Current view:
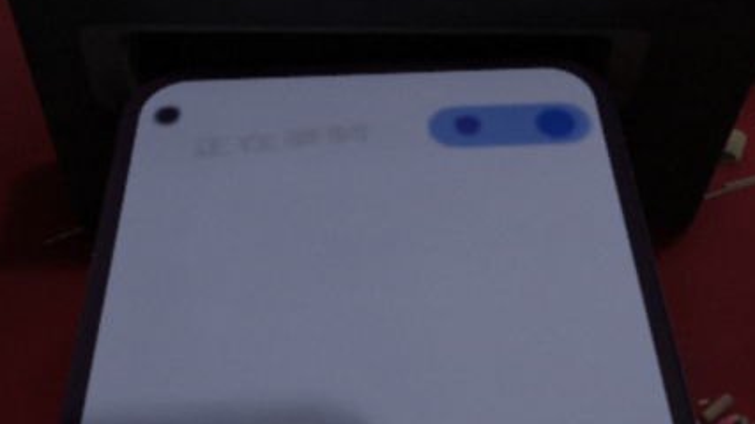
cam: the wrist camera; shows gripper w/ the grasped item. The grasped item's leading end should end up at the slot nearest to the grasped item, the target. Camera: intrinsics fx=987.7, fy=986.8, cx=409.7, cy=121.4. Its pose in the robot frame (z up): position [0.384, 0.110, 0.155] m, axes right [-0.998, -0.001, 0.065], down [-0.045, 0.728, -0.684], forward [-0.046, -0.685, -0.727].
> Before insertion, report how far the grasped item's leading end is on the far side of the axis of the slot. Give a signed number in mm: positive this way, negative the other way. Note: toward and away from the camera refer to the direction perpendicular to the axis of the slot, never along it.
2
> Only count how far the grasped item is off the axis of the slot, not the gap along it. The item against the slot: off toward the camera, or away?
away
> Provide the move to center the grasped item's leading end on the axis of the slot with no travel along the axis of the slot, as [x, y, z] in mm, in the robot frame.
[0.0, 0.0, 2.2]
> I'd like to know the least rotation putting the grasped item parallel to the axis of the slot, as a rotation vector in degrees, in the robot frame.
[1, 0, 0]
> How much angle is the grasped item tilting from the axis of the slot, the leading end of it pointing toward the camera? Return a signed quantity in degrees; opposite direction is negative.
0.6
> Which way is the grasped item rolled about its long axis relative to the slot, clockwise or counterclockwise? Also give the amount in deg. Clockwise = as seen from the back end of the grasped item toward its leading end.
counterclockwise, 3.5°
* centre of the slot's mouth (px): (369, 72)
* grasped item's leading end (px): (369, 88)
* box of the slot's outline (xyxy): [115, 30, 616, 109]
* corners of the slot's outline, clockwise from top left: (115, 30), (616, 35), (595, 109), (132, 107)
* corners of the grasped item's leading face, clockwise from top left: (159, 66), (573, 51), (564, 108), (174, 122)
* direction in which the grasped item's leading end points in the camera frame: [-0.05, -0.74, 0.68]
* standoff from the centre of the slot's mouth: 1 mm
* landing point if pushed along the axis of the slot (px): (368, 82)
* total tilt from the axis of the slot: 0.6°
